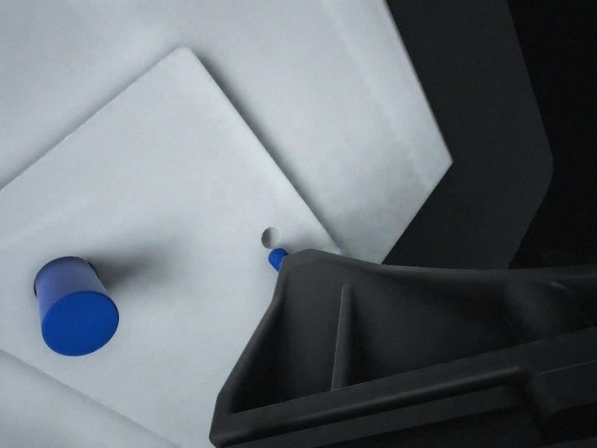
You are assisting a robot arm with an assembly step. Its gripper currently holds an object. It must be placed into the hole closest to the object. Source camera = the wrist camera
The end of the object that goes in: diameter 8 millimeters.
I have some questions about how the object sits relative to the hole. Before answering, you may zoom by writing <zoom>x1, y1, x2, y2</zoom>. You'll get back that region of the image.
<zoom>220, 190, 320, 290</zoom>
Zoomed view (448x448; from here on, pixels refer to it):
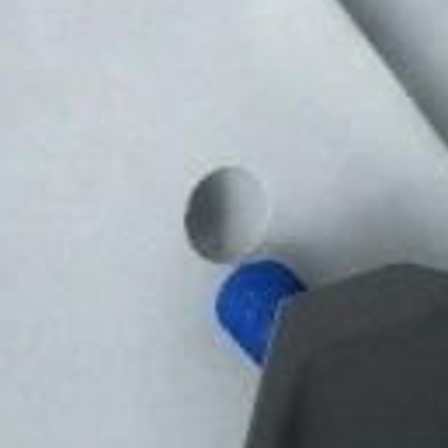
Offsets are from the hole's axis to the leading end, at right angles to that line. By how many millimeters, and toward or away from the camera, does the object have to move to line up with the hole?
2.8 mm toward the camera.
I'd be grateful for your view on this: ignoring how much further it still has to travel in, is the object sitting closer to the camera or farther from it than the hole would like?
farther
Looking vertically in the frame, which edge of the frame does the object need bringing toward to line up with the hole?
The top edge
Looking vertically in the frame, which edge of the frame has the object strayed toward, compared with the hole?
The bottom edge
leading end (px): (254, 297)
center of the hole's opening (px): (228, 215)
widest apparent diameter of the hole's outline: 96 px
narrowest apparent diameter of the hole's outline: 79 px
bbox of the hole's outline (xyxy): [186, 168, 268, 262]
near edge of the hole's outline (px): (189, 201)
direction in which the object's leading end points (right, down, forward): [-0.46, -0.36, 0.81]
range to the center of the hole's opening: 15.9 cm
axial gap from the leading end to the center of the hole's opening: 4.5 mm
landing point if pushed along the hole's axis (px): (229, 287)
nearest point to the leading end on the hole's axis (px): (254, 223)
